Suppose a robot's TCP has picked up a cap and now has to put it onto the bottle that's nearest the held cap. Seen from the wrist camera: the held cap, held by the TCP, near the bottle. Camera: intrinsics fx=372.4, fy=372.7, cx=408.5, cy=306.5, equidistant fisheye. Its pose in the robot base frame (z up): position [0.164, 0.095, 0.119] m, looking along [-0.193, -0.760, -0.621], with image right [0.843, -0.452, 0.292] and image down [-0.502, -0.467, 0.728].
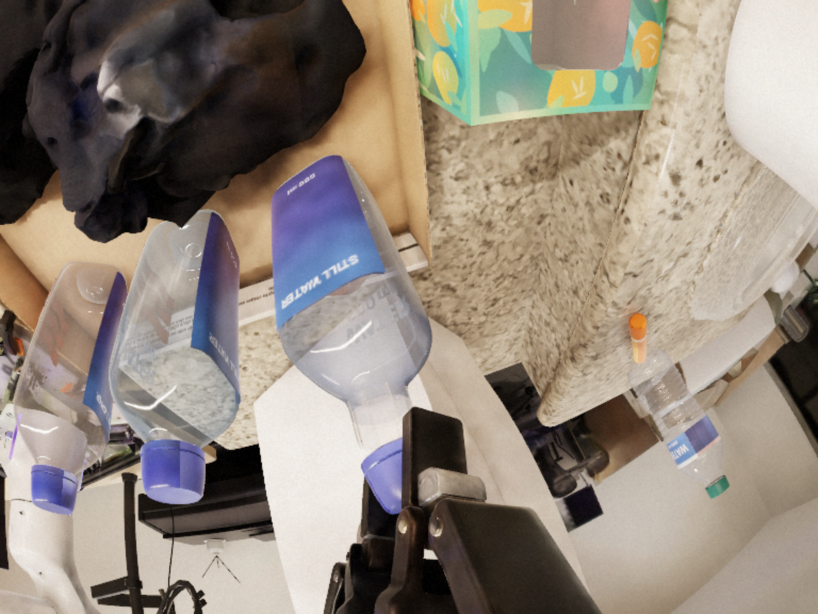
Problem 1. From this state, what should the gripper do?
Tilt the cap's back end 7° left, pivoting on its leading end. Move the cap 1.9 mm left and 2.0 mm closer to the camera. Then slide it straight on.

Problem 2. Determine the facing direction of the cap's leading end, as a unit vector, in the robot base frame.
[-0.10, 0.07, -0.99]

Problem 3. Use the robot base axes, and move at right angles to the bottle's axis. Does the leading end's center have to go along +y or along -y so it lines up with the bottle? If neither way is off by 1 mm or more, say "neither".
+y

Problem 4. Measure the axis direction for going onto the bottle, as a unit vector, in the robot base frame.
[0.00, 0.00, -1.00]

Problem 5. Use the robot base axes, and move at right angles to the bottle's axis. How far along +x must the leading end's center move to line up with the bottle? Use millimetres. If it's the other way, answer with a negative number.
-0.8
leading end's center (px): [398, 450]
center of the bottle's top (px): [389, 437]
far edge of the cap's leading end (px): [401, 461]
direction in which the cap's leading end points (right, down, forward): [-0.40, -0.70, 0.58]
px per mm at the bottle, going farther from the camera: 0.9

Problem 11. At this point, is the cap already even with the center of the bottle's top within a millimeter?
no
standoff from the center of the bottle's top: 5.8 mm
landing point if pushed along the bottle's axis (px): [394, 437]
